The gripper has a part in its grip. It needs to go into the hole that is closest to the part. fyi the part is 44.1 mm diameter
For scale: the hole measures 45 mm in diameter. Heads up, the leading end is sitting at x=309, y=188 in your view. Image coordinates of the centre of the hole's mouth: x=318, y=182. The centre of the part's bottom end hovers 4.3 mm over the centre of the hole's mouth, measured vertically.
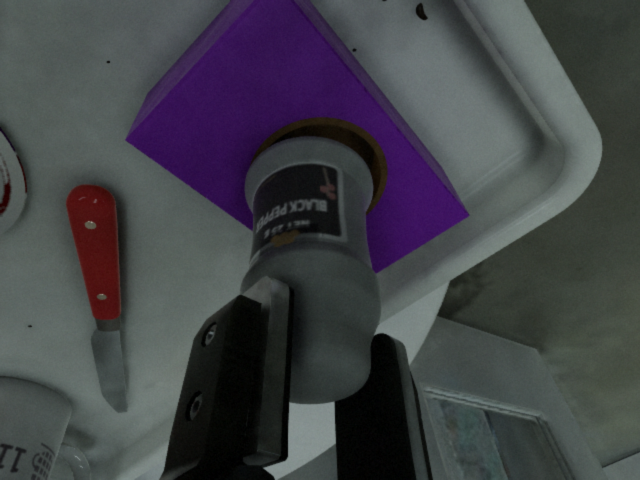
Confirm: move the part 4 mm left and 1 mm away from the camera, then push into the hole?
No. That move goes the wrong way. Swing the part's tail end 5° right and 4° towards the camera, pivoting on its leading end. Shift the part 4 mm right and 1 mm away from the camera. Then push it straight in.

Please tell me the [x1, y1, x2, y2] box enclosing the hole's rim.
[255, 124, 380, 229]

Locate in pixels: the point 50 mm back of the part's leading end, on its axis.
x=310, y=310

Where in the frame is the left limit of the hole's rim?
x=256, y=192

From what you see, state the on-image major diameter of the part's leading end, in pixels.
127 px

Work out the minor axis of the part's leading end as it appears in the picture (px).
97 px

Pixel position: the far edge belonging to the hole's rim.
x=325, y=229

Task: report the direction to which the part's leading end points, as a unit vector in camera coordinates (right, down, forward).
[-0.03, -0.74, 0.68]

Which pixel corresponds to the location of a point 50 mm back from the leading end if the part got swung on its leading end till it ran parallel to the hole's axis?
x=324, y=300

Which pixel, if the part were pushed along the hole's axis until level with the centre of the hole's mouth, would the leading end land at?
x=308, y=181
